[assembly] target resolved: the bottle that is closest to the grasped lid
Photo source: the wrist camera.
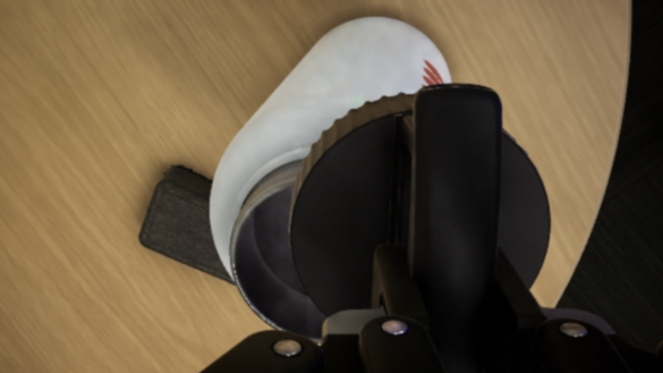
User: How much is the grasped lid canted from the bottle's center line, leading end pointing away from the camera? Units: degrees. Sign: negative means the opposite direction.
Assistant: 3

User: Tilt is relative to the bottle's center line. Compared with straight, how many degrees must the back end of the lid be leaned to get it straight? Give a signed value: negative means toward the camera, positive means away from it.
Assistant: +3°

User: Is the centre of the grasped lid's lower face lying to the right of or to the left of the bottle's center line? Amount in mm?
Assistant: 22.8 mm right

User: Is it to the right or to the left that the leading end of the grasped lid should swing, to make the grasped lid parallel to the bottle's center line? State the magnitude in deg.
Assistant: 9 deg right

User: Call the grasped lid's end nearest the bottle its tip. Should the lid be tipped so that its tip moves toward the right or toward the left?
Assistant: Its tip should move toward the right.

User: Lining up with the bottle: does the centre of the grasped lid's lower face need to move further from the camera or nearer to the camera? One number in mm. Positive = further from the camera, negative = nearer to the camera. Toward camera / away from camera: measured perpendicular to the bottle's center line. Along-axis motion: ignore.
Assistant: 27.5

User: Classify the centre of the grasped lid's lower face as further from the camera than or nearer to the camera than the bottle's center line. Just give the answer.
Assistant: nearer

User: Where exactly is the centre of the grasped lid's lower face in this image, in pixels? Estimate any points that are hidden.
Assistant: [409, 208]

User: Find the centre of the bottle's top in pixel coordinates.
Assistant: [318, 265]

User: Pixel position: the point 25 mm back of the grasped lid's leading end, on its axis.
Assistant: [422, 243]

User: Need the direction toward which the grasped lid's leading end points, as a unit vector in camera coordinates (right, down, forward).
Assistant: [0.00, -0.35, 0.93]

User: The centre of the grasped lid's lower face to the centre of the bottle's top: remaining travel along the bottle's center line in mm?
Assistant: 5.5 mm

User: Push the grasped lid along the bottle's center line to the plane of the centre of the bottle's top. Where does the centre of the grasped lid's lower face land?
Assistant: [410, 201]
